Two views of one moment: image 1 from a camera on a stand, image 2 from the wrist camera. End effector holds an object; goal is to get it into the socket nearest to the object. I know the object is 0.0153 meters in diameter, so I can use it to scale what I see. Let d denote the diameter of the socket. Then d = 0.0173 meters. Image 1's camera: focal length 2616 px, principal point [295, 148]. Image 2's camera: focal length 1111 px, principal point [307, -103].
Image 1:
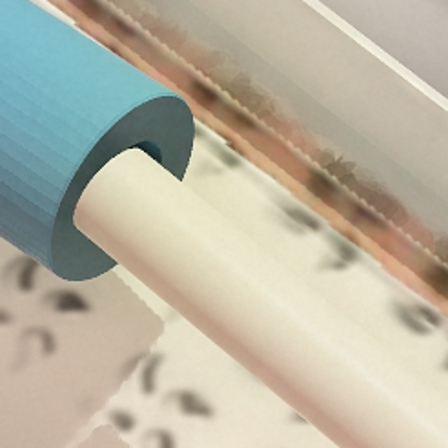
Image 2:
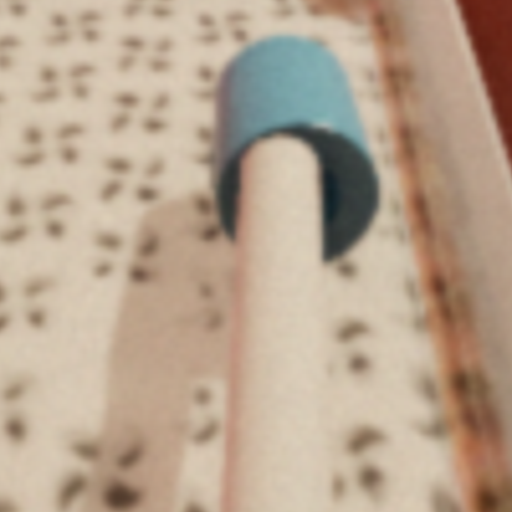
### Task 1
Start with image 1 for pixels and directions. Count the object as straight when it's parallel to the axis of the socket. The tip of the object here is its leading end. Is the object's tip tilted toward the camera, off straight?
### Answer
Yes.
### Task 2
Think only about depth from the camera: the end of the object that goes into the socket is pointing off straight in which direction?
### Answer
Toward the camera
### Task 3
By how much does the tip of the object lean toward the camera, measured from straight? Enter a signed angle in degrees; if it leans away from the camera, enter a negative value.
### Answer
4°
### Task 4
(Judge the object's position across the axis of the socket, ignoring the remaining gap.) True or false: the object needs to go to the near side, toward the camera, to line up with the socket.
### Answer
False
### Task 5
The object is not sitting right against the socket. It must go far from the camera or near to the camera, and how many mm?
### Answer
Far from the camera, by 9.1 mm.
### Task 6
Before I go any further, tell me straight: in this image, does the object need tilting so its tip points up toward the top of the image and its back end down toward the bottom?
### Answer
No
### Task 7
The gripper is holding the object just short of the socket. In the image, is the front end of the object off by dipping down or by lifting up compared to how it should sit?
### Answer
up
